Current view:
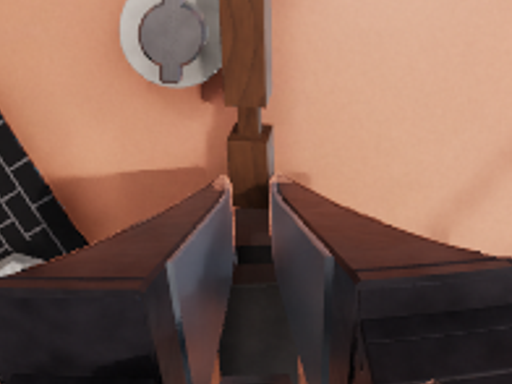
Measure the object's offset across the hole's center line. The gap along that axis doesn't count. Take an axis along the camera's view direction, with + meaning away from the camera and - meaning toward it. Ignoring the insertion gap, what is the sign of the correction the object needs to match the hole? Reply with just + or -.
-
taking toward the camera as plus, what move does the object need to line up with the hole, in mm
+3 mm
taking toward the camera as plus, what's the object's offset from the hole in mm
-3 mm
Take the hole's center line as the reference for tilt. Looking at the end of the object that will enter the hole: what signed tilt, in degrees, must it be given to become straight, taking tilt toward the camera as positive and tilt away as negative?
13°
